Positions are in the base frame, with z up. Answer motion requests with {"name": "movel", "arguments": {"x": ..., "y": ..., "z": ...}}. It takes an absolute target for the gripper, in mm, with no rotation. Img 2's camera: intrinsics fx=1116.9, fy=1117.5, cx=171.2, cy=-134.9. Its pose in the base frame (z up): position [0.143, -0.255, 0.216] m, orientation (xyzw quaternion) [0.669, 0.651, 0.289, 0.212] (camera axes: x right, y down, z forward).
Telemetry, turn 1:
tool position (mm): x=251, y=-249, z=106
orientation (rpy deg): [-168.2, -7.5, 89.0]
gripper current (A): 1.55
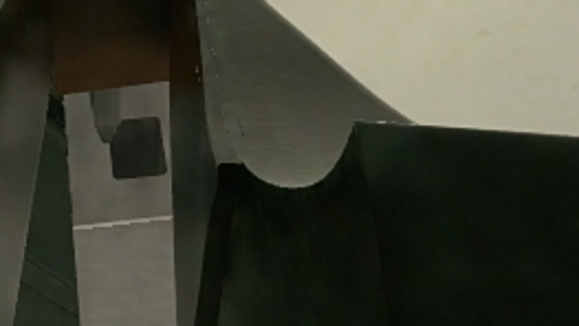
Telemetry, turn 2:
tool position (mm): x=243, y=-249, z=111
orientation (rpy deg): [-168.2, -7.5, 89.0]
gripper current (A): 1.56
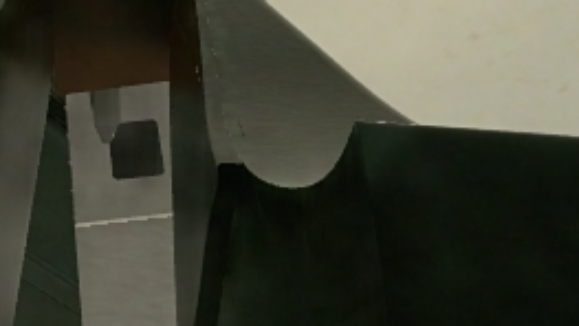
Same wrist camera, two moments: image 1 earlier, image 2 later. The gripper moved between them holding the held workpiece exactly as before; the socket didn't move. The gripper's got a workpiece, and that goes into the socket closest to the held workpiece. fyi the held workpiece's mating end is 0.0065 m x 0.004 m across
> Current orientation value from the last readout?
[-168.2, -7.5, 89.0]

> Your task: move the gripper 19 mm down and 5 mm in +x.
{"name": "movel", "arguments": {"x": 248, "y": -249, "z": 92}}

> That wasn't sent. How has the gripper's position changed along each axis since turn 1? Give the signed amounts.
x=-8, y=0, z=5
